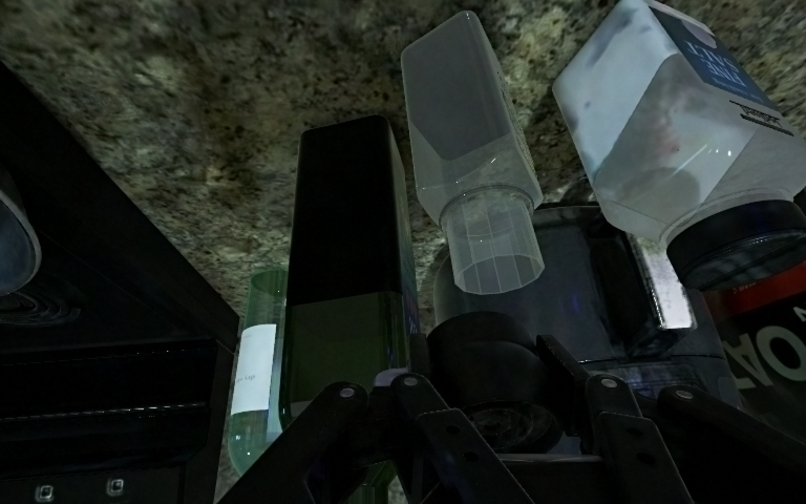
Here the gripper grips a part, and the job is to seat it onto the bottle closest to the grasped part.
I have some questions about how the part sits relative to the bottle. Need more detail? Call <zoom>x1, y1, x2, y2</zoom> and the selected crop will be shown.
<zoom>330, 140, 660, 470</zoom>
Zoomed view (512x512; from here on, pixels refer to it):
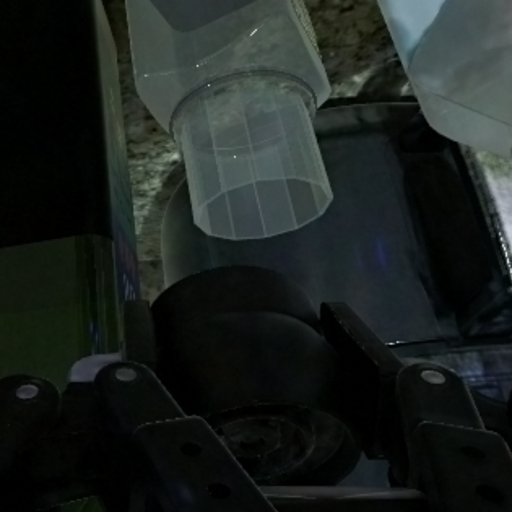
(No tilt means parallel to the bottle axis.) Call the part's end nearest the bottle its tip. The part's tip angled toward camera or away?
away
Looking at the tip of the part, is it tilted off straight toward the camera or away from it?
Away
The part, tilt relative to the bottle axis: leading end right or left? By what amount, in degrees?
left, 3°
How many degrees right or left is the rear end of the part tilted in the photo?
3° right.
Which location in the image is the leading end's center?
[228, 325]
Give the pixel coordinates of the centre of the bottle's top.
[262, 210]
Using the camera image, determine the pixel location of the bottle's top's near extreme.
[258, 178]
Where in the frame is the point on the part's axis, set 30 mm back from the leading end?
[248, 425]
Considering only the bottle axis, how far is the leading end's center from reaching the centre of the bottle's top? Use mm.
33 mm
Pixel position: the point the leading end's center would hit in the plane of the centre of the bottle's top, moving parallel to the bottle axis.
[209, 218]
